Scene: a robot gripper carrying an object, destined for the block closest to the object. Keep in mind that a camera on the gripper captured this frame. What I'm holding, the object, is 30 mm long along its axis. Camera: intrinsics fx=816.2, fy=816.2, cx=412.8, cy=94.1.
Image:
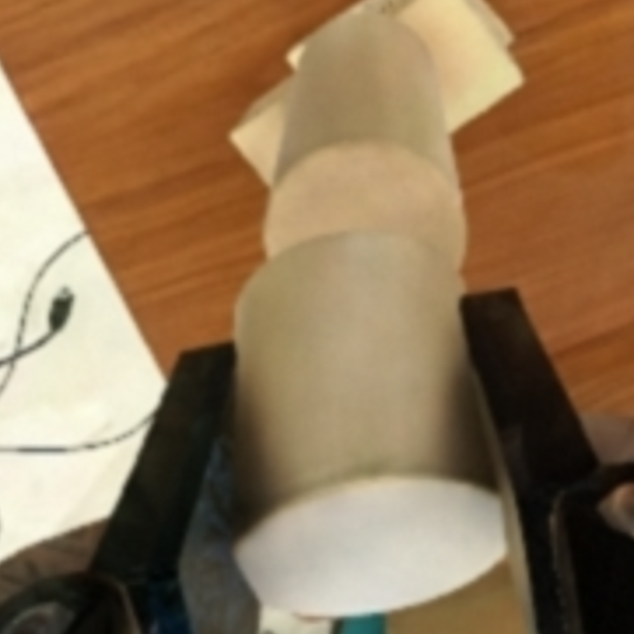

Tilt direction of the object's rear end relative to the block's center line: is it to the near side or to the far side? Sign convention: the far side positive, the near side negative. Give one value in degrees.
22
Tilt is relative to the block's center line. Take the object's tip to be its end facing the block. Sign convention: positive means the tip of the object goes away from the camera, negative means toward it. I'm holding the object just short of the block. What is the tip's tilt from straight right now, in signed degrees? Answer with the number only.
-22
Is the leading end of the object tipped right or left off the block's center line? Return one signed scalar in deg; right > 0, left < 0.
-12
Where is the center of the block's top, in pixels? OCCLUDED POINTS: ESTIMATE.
(364,237)
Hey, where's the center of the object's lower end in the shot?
(351,306)
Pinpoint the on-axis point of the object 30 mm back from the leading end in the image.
(376,556)
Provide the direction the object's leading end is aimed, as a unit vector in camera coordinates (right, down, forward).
[-0.14, -0.61, 0.78]
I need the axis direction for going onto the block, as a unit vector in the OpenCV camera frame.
[0.01, -0.25, 0.97]
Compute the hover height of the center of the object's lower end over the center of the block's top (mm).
22.3 mm
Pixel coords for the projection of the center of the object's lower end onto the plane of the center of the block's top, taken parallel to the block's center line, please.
(364,233)
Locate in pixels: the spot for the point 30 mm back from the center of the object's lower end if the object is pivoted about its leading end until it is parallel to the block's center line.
(322,471)
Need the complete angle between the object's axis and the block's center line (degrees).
25°
